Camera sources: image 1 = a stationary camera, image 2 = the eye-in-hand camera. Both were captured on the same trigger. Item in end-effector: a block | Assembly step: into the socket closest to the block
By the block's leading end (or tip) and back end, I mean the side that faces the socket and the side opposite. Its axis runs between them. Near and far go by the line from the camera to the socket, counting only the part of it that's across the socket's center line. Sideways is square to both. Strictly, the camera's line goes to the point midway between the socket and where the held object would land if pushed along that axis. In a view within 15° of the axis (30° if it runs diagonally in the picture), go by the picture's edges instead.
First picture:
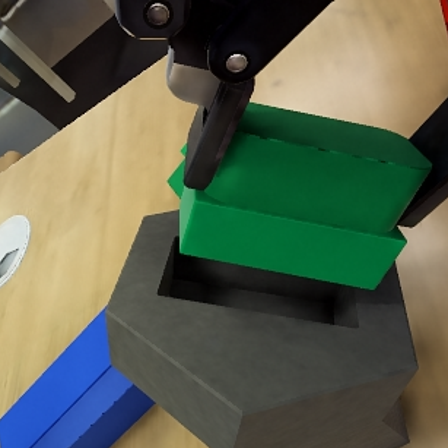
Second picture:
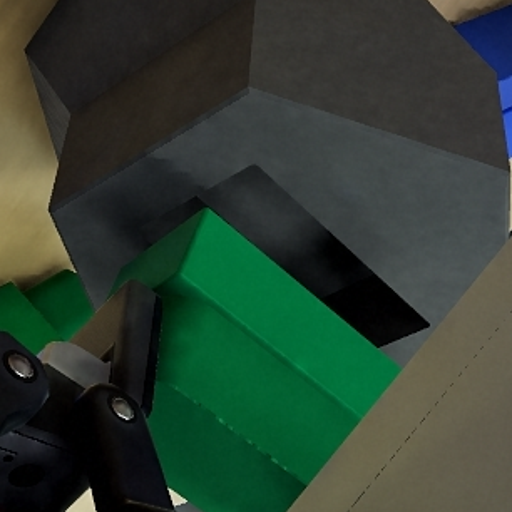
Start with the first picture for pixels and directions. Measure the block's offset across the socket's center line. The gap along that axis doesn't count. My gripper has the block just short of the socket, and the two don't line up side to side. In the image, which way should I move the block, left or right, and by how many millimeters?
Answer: Left, 2.1 mm
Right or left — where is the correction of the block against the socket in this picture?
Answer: Left
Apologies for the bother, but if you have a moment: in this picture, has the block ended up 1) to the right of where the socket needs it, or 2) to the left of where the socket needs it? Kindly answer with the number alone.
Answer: 1
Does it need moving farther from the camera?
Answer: No.
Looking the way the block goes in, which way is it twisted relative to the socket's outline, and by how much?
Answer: Counterclockwise, 9.7°
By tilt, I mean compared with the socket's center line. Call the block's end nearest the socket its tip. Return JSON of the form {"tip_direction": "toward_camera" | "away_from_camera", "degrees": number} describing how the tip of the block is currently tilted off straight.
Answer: {"tip_direction": "toward_camera", "degrees": 7.5}
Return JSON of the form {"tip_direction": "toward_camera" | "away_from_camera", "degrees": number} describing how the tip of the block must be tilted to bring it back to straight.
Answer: {"tip_direction": "away_from_camera", "degrees": 7.5}
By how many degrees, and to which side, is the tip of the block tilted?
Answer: 9.6° to the left
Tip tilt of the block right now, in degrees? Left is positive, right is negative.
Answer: +9.6°
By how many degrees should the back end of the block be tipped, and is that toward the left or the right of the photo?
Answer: 9.6°, toward the left.
